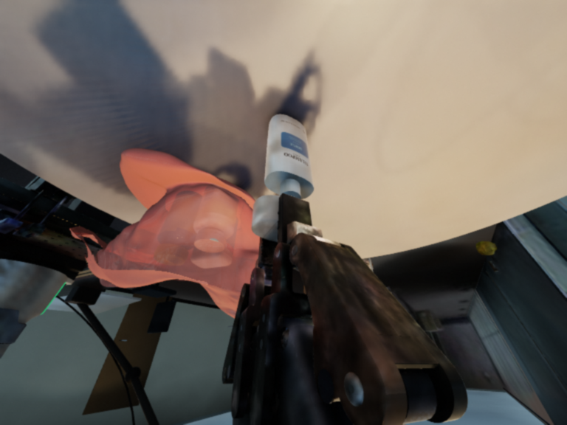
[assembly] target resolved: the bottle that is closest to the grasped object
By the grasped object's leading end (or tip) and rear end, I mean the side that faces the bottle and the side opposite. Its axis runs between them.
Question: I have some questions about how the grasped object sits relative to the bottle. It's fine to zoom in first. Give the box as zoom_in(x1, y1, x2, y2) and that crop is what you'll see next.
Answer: zoom_in(240, 160, 340, 260)
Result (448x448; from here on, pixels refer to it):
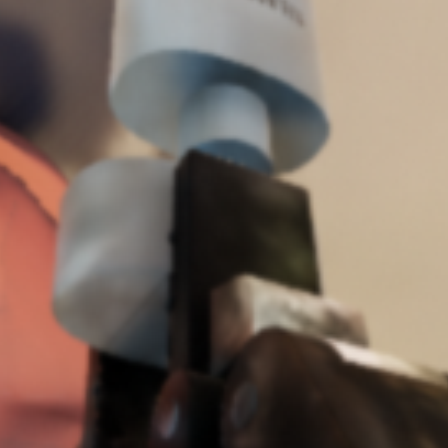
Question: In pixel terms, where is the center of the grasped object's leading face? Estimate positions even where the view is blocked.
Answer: (193, 226)
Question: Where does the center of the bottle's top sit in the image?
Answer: (224, 173)
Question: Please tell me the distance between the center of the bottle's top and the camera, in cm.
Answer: 16.0 cm
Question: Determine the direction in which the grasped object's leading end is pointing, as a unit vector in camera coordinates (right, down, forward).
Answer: [-0.02, -0.79, 0.61]
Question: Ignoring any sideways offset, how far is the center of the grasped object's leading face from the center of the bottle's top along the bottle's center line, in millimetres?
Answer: 17.1 mm
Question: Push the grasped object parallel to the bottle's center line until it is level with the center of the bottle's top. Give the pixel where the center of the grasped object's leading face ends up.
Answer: (192, 151)
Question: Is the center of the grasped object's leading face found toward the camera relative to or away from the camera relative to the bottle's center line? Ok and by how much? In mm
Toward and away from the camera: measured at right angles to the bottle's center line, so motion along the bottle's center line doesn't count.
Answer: Toward, 5.9 mm
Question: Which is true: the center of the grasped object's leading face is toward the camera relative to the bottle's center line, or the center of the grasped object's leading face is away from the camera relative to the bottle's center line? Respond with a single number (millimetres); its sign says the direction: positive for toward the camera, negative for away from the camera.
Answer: +5.9
